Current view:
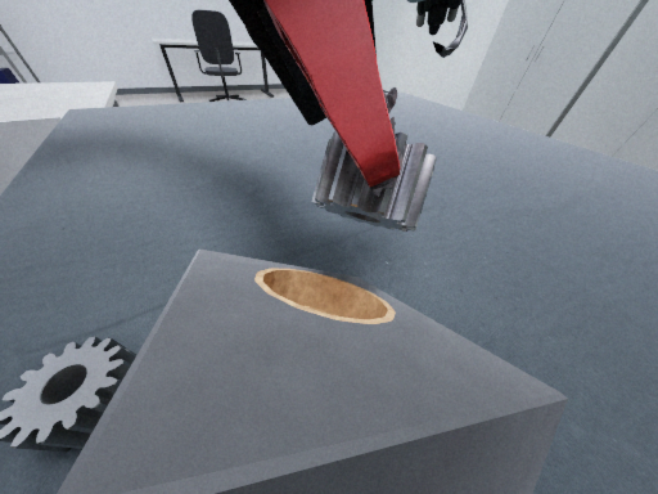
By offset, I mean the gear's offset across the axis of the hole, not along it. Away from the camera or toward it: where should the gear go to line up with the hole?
Toward it
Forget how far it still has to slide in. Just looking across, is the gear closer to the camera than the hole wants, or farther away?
farther away
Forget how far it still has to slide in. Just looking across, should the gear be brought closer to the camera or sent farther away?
closer
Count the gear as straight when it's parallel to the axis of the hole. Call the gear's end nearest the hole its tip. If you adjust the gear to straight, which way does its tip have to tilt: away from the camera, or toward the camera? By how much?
Away from the camera, 2 degrees
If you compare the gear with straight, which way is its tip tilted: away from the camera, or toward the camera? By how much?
Toward the camera, 2 degrees
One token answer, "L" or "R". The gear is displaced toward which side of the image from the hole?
R
